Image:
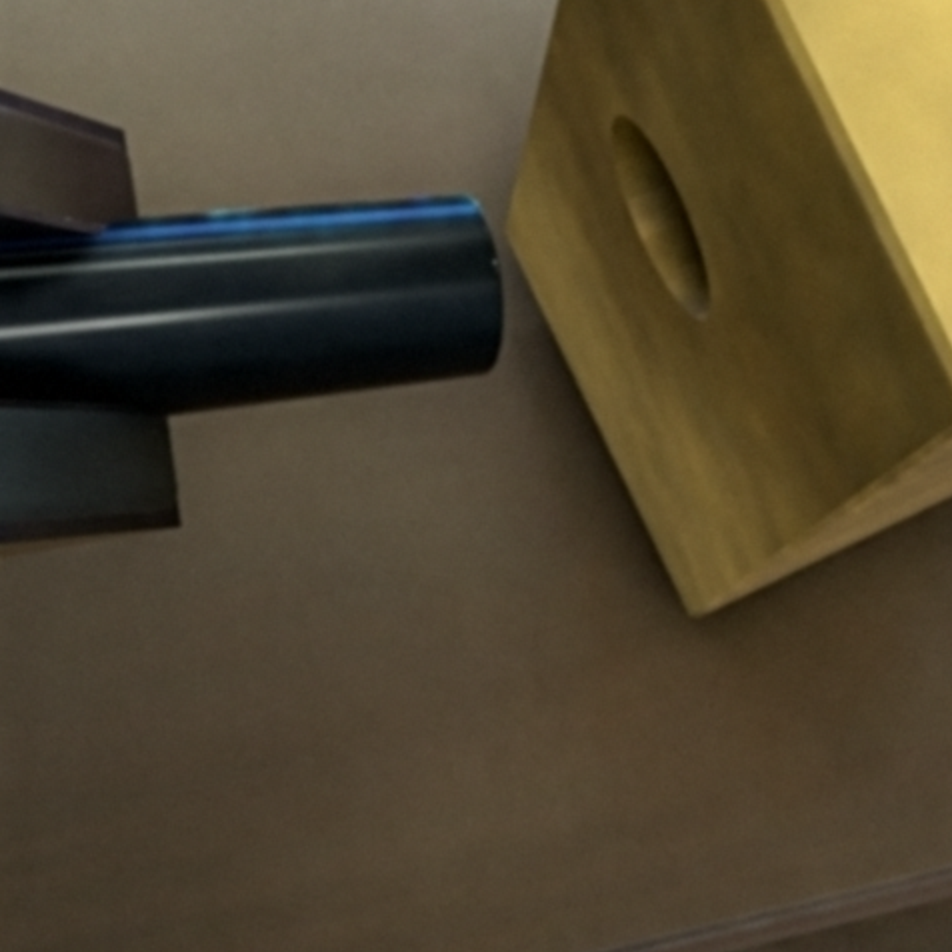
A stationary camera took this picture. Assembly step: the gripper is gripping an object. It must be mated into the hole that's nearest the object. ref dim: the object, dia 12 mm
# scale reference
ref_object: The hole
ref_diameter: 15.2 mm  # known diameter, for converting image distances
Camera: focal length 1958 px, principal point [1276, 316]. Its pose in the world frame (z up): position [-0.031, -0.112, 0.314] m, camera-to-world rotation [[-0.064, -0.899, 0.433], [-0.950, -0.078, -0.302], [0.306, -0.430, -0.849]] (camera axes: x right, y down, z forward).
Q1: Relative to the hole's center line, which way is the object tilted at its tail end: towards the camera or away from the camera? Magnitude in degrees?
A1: 8 deg towards

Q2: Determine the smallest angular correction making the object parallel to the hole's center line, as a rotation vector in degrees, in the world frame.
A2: [-12, -7, 10]

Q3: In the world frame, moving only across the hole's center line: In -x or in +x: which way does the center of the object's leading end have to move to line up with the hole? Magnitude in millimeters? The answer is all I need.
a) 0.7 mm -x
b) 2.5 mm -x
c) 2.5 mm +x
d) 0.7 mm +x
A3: d

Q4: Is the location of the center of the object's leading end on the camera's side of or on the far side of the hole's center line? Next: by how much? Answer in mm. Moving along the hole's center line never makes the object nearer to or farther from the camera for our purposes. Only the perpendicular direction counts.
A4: 2.3 mm to the camera's side

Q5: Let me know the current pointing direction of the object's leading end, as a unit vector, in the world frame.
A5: [0.32, -0.92, -0.23]

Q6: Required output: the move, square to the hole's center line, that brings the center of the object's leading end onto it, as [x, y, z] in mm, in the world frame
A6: [0.7, 0.4, -2.2]

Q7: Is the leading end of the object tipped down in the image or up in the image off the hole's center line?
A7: Down
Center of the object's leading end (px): [475, 284]
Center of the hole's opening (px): [660, 218]
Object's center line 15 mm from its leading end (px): [220, 310]
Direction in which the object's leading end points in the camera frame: [0.78, -0.12, 0.62]
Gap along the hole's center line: 13.2 mm
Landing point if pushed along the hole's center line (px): [666, 213]
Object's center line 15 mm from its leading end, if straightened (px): [234, 373]
